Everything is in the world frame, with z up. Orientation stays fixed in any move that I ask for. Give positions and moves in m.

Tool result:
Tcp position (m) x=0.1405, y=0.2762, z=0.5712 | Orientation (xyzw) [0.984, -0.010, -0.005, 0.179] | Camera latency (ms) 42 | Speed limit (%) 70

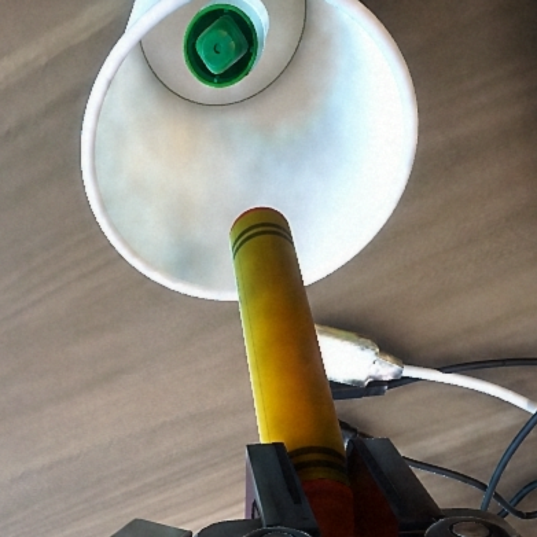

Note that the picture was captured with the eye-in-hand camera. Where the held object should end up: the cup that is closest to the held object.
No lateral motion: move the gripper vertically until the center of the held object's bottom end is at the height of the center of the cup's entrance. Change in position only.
x=0.0000, y=0.0000, z=-0.0180
